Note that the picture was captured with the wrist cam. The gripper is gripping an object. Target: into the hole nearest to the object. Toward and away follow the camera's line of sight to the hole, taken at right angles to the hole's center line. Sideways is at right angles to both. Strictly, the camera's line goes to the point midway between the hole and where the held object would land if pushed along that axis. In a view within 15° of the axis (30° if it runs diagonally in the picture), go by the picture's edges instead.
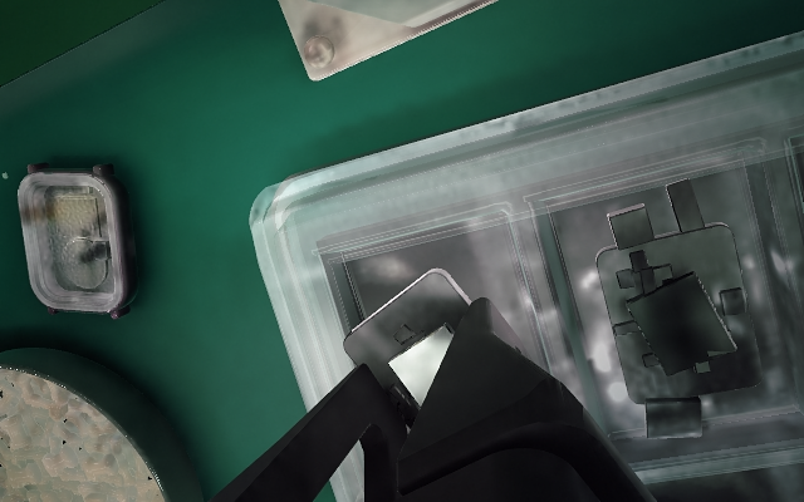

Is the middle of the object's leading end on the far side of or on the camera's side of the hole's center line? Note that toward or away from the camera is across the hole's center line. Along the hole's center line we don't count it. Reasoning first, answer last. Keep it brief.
Leading end at [444, 367], hole at [447, 362]
Gap along the axis ≈ 8.6 mm
Pushed straight in, it lands at [450, 353]
Its miss has a component of 9.8 px towards the camera
Scale that way ≈ 3.95 px/mm
Offset = 9.8 / 3.95 = 2.5 mm
Answer: camera's side
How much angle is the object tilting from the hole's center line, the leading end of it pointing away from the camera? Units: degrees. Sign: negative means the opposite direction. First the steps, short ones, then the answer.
Leading end at [444, 367]
10 mm back along its center line: [436, 386]
If it were straight, that would be at [435, 385]
The difference has a component of 0.0 px towards the camera
At about 4.38 px/mm, that's 0.0 / 4.38 = 0.0 mm
Its rear end leans asin(0.0 / 10) = 0° that way
Answer: 0
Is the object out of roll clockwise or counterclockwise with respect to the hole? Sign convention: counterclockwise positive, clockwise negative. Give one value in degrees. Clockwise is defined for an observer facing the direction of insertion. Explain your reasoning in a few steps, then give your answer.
Across its leading end, its midline runs from [389, 301] to [498, 432]
Matched to the hole, that would run from [420, 286] to [466, 444]
So it's rolled about 24° counterclockwise
Answer: +24
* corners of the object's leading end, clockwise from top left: [341, 337], [439, 262], [551, 398], [448, 464]
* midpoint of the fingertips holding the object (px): [435, 352]
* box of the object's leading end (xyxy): [341, 262, 551, 464]
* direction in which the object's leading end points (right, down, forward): [0.21, -0.24, 0.95]
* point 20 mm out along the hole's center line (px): [430, 399]
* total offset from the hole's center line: 2.5 mm
